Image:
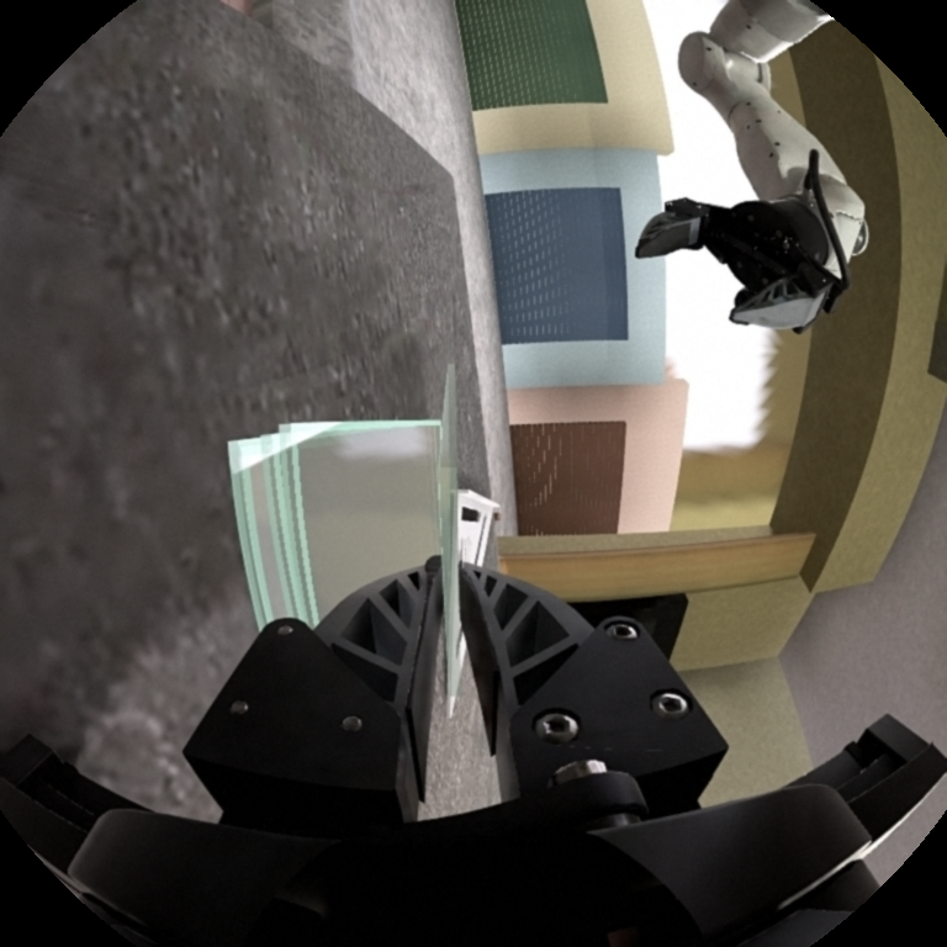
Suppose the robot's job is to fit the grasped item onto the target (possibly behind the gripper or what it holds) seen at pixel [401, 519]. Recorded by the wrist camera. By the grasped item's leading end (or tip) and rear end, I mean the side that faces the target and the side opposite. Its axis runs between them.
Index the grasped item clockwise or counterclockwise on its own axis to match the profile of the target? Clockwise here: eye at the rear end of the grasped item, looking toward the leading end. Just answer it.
Clockwise

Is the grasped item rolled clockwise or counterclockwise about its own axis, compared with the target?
Counterclockwise

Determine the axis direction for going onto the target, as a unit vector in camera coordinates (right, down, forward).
[-0.98, 0.03, 0.19]

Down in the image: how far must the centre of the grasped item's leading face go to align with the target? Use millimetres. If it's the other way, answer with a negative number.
13.1

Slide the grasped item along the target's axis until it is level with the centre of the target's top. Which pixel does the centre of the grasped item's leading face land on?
(401, 490)

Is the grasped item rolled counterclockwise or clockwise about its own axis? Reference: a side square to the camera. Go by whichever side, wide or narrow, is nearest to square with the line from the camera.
Counterclockwise

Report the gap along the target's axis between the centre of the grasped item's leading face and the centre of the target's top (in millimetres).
21.3 mm

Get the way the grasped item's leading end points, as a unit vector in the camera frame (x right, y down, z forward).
[-1.00, 0.01, -0.05]

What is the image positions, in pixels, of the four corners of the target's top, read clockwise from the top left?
(284, 419), (441, 419), (449, 557), (333, 711)

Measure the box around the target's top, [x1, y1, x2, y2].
[284, 419, 449, 711]

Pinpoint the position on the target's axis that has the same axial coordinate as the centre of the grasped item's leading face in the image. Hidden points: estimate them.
(447, 519)

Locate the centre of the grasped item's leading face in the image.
(447, 489)

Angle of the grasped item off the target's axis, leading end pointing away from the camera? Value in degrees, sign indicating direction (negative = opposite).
-13
